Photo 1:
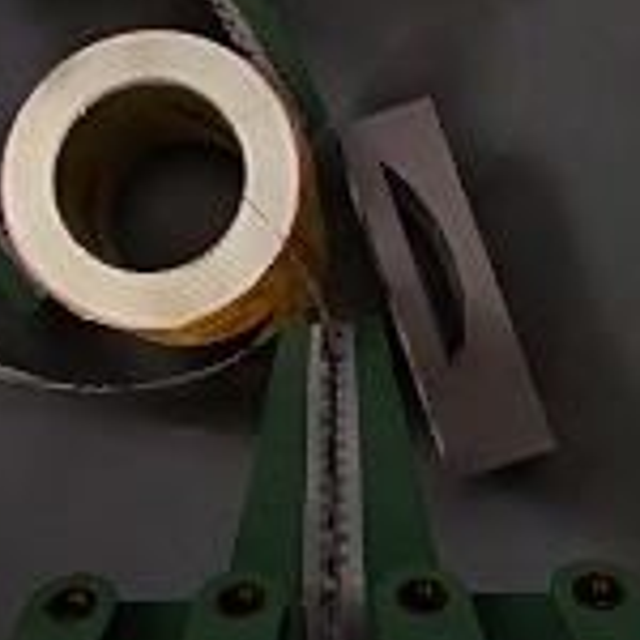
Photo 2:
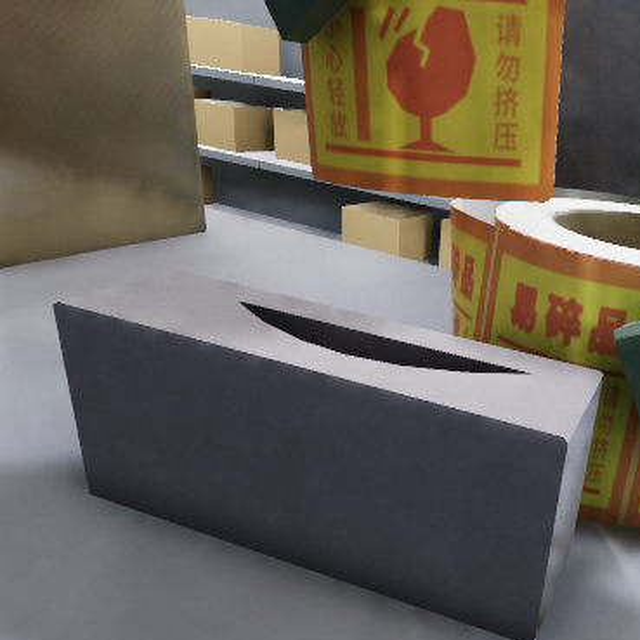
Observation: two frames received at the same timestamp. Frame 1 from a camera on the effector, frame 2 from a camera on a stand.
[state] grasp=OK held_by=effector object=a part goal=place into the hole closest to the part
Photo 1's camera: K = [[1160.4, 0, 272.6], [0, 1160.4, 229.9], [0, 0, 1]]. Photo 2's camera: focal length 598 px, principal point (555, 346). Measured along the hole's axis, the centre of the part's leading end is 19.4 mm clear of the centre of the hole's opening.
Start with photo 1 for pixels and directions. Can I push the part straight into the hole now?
Not yet. Swing the part's upper end 4.4 deg up in the image, pivoting on its lower end. Move the part 26 mm right and 16 mm up in the image. Then push it straight in.
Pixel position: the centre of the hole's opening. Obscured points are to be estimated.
(435, 261)
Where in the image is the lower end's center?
(314, 326)
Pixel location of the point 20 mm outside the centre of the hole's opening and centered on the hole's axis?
(439, 248)
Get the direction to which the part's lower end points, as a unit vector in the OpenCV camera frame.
[0.07, 0.08, 0.99]
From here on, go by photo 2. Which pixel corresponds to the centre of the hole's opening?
(362, 344)
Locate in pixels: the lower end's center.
(417, 192)
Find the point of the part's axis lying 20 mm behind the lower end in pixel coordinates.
(415, 78)
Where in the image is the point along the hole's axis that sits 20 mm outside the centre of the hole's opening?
(364, 217)
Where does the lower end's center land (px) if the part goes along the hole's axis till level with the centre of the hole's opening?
(413, 288)
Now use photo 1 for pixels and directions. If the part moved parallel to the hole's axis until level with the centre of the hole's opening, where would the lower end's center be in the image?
(319, 332)
